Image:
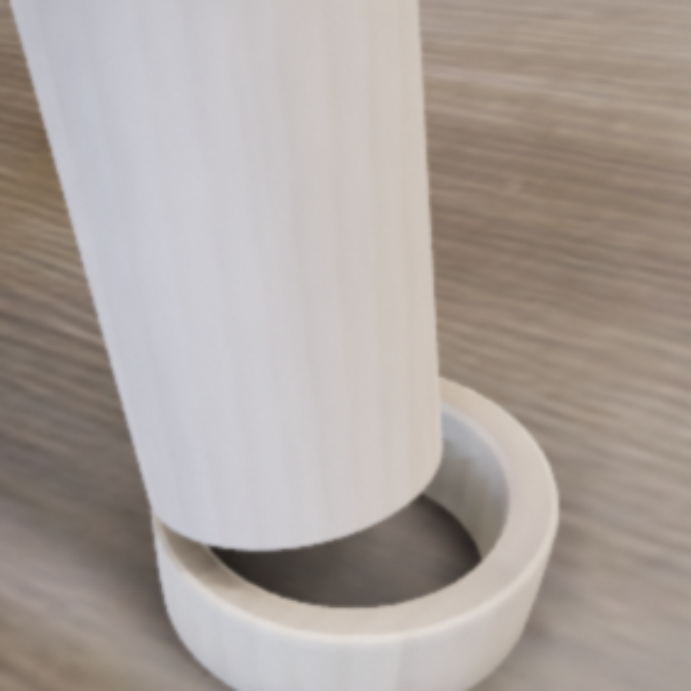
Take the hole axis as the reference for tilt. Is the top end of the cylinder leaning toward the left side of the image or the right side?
Left side
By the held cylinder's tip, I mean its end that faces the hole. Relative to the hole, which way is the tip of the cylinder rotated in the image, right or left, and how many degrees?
Right, 9 degrees
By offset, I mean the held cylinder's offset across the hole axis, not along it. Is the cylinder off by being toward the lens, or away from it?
Toward the lens, 2 mm.
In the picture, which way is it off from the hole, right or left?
left
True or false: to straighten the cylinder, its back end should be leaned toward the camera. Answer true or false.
true
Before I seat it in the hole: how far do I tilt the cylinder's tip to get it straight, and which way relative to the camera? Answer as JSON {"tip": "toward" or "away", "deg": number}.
{"tip": "away", "deg": 11}
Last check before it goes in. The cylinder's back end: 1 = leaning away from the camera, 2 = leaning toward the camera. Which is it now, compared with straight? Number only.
1
